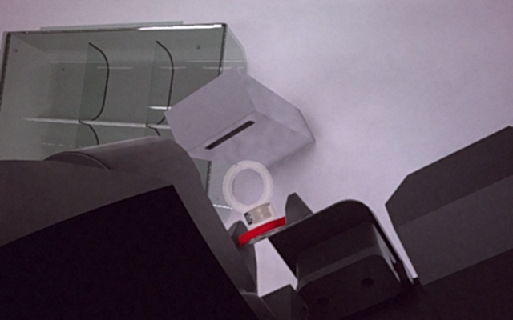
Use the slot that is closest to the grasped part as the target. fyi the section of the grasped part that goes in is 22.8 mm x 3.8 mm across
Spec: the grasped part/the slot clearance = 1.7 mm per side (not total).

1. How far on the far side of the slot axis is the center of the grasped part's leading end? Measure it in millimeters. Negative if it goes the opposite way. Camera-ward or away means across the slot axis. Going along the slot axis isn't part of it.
-4.9
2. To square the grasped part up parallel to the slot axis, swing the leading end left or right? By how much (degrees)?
0°
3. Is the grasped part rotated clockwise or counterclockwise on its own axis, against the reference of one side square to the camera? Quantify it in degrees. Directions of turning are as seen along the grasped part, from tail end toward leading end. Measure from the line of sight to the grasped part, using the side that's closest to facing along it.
counterclockwise, 20°
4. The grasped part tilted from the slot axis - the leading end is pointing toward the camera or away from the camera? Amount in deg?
0°
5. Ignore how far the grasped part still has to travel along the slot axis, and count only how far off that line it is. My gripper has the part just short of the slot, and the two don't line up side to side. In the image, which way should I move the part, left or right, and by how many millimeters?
Right, 2.3 mm
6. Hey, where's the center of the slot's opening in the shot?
(229, 135)
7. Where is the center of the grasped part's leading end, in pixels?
(237, 163)
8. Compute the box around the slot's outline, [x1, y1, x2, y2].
[203, 119, 256, 150]
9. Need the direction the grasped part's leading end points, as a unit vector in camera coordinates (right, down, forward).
[-0.41, -0.88, 0.26]
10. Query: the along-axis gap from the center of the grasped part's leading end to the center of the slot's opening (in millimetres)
15.2 mm
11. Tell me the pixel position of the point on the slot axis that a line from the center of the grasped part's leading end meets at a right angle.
(242, 164)
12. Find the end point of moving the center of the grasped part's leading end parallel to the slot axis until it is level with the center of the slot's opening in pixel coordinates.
(223, 134)
